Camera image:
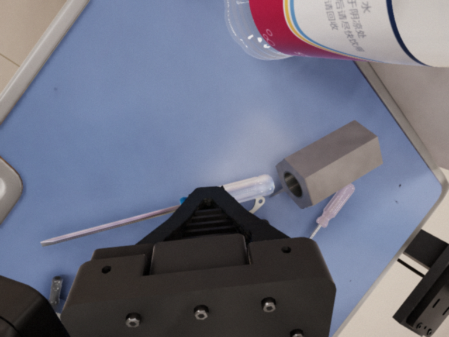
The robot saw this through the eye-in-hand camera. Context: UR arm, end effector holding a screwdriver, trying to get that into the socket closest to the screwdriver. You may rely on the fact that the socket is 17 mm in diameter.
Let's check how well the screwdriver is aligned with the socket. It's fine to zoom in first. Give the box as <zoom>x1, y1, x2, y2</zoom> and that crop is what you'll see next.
<zoom>210, 100, 340, 230</zoom>
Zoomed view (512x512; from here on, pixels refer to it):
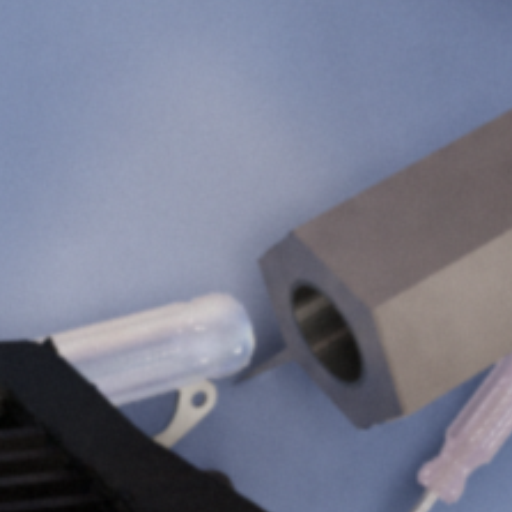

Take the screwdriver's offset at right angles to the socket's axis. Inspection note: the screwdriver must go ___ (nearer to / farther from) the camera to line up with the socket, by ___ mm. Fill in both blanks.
Farther from, 5.3 mm

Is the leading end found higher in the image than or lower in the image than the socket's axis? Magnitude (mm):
7.0 mm higher

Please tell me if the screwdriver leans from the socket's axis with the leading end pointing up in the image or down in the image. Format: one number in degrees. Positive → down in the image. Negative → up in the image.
13.7

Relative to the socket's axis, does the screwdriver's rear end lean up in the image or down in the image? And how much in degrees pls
13.7° up
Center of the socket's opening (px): (326, 334)
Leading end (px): (246, 327)
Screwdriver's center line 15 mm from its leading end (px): (154, 351)
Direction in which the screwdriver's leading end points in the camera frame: [0.95, -0.23, 0.22]
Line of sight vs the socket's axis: 67.1°
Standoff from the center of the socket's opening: 12.8 mm
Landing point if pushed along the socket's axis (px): (314, 288)
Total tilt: 13.8°
